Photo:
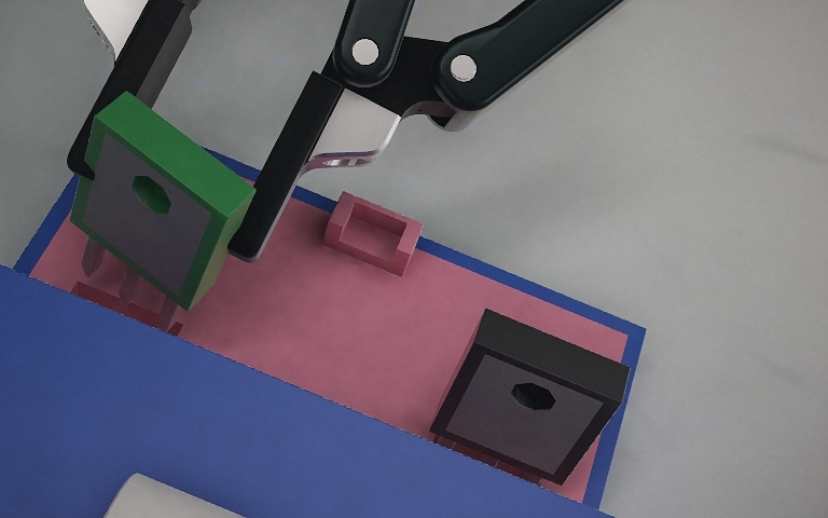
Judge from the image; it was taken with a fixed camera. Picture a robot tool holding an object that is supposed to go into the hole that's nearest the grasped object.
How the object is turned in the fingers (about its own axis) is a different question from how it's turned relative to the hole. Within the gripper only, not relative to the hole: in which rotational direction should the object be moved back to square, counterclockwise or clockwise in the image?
Counterclockwise

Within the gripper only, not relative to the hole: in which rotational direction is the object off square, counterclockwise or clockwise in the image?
Clockwise

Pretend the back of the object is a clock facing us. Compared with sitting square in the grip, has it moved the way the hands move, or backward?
It has moved the way the hands move, 13°.

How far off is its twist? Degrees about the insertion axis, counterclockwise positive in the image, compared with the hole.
-13

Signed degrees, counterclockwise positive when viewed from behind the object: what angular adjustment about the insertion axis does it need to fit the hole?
+13

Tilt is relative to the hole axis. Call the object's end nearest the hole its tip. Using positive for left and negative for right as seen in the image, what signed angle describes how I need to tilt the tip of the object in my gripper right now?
-9°

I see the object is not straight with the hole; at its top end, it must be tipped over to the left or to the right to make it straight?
It must be tipped to the left.

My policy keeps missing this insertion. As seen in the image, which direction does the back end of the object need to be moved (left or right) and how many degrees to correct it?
Left, 9 degrees
